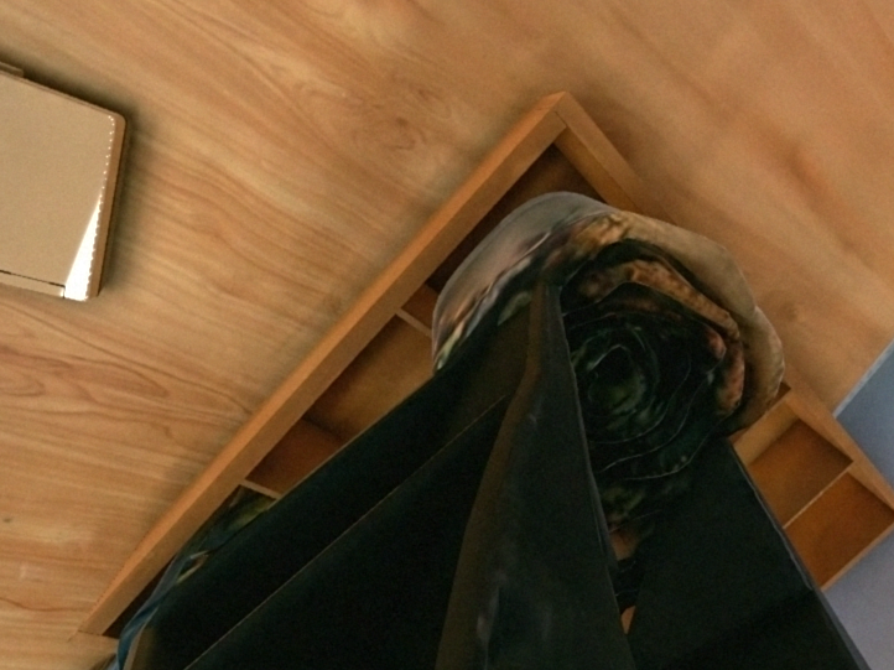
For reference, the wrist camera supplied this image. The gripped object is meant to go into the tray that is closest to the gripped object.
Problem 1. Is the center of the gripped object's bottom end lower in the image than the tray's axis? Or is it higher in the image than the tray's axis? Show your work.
Leading end at [560, 317], tray at [565, 294]
Gap along the axis ≈ 3.1 mm
Pushed straight in, it lands at [558, 314]
Its miss has a component of 18.3 px down in the image
Scale that way ≈ 2.51 px/mm
Offset = 18.3 / 2.51 = 7.3 mm
Answer: Lower

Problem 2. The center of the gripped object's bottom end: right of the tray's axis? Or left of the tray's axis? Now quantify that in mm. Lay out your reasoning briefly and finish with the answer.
Leading end at [560, 317], tray at [565, 294]
Gap along the axis ≈ 3.1 mm
Pushed straight in, it lands at [558, 314]
Its miss has a component of 7.7 px left
Scale that way ≈ 2.62 px/mm
Offset = 7.7 / 2.62 = 2.9 mm
Answer: 2.9 mm left

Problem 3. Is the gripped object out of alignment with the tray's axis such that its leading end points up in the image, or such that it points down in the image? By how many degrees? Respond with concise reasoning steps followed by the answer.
Leading end at [560, 317]
50 mm back along its center line: [607, 385]
If it were straight, that would be at [607, 388]
The difference has a component of 2.8 px up in the image
At about 3.21 px/mm, that's 2.8 / 3.21 = 0.9 mm
Its rear end leans asin(0.9 / 50) = 1° that way, so its leading end points down in the image
Answer: 1 degree down

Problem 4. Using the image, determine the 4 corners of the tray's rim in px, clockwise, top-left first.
[566, 123], [703, 284], [564, 423], [398, 308]

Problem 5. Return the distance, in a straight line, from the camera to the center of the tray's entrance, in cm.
16.2 cm
